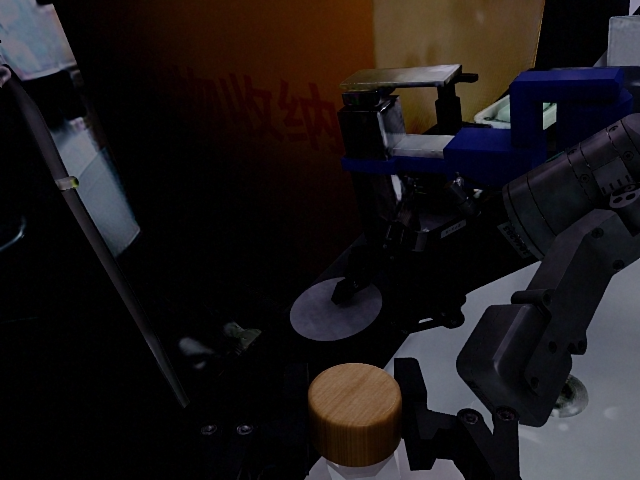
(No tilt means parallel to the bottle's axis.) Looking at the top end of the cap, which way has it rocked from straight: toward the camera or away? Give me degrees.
Away from the camera, 6°
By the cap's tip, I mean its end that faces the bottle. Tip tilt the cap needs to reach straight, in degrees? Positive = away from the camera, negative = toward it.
+6°
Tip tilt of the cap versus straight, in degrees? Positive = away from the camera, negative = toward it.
-6°
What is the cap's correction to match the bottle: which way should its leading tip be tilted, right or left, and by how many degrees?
Right, 12 degrees
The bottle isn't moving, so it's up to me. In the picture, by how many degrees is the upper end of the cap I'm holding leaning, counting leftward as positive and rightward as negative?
-12°
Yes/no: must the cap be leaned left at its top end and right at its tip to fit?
yes
